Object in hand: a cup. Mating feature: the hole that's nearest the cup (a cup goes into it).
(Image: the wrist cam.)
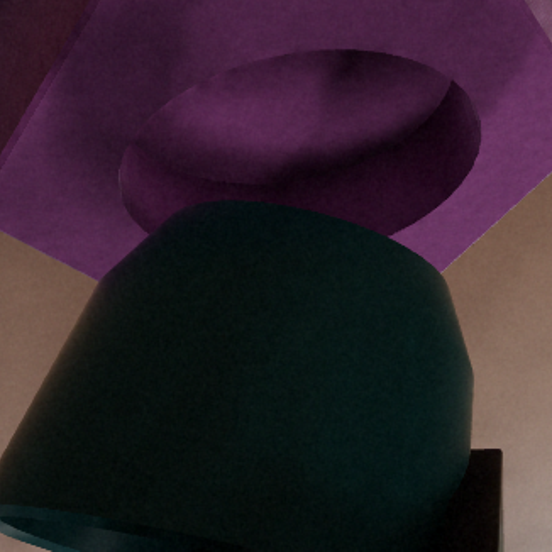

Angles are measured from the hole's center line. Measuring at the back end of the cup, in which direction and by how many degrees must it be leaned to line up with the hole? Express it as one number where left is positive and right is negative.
-24.7°
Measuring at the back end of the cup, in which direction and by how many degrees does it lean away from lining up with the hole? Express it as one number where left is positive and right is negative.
+24.7°
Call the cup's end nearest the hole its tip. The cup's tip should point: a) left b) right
a
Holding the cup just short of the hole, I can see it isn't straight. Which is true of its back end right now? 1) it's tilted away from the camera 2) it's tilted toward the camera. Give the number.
1
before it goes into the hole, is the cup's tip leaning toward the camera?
yes
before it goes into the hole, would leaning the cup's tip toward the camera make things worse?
yes
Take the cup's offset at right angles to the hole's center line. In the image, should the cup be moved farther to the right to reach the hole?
Yes
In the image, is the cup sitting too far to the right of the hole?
No
